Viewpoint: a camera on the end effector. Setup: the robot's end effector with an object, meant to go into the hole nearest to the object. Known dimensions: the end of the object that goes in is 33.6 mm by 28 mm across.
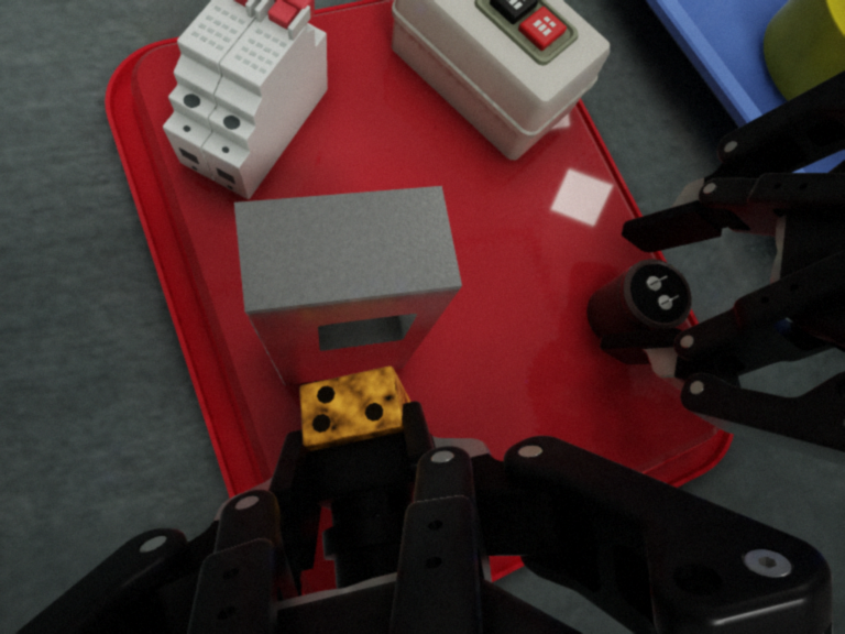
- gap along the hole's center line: 17.5 mm
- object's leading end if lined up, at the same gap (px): (373, 388)
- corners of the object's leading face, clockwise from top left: (298, 384), (392, 363), (411, 400), (331, 417)
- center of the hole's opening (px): (365, 333)
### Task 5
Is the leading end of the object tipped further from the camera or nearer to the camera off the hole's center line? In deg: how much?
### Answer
further, 14 degrees
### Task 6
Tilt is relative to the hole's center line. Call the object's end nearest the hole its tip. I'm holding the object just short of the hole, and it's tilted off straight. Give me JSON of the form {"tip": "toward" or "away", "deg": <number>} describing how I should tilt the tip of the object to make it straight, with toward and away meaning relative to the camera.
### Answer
{"tip": "toward", "deg": 14}
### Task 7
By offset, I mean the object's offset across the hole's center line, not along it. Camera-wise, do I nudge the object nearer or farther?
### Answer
nearer
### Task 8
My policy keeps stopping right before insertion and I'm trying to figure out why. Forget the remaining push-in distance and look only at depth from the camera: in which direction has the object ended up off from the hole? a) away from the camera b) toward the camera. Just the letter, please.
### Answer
a
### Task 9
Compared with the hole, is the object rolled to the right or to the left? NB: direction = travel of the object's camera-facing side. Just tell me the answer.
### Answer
left
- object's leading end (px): (359, 392)
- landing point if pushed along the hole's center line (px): (351, 339)
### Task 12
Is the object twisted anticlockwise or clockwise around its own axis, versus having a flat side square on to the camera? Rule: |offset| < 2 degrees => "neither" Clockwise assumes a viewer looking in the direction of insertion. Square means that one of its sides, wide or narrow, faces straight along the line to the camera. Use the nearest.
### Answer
anticlockwise
